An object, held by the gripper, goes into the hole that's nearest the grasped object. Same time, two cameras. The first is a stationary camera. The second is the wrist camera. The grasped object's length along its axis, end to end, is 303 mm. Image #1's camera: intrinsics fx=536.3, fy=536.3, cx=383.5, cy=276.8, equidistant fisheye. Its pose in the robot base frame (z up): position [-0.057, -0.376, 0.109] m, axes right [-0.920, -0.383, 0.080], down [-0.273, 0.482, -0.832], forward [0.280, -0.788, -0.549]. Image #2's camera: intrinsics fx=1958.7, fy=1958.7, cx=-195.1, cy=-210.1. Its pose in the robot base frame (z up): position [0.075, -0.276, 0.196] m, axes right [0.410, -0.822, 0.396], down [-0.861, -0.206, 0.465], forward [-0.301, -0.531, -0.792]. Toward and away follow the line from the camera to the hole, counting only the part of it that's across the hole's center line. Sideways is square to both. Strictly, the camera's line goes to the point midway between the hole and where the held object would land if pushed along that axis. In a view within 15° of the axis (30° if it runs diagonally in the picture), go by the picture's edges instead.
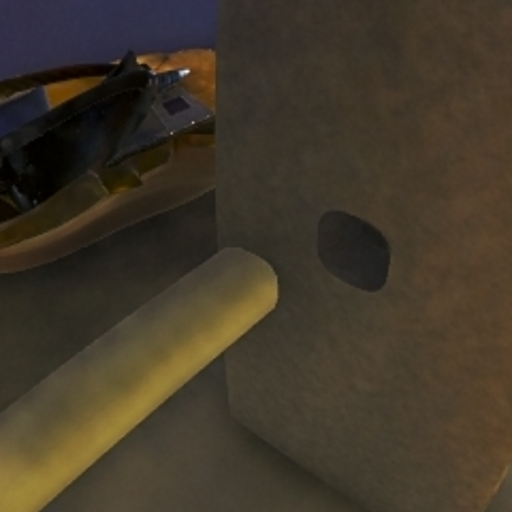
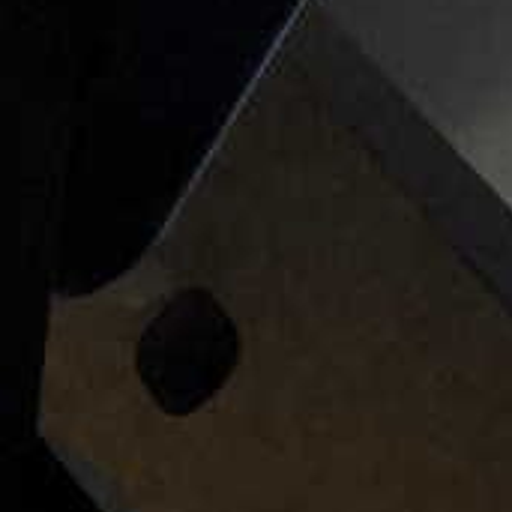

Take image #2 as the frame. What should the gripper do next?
Swing the object's rear end 4.7° to the near side, pivoting on its leading end. Shift the object 8.2 mm toward the bottom of the picture and 2.8 mm to the far side. Then push it straight in.
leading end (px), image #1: (253, 274)
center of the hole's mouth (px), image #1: (351, 251)
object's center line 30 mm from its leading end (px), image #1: (95, 400)
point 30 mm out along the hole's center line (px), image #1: (204, 352)
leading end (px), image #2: (152, 259)
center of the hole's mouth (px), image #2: (185, 350)
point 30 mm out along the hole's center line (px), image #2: (4, 295)
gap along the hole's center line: 12.7 mm
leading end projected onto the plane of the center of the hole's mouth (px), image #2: (223, 284)
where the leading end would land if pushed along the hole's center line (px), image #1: (308, 241)
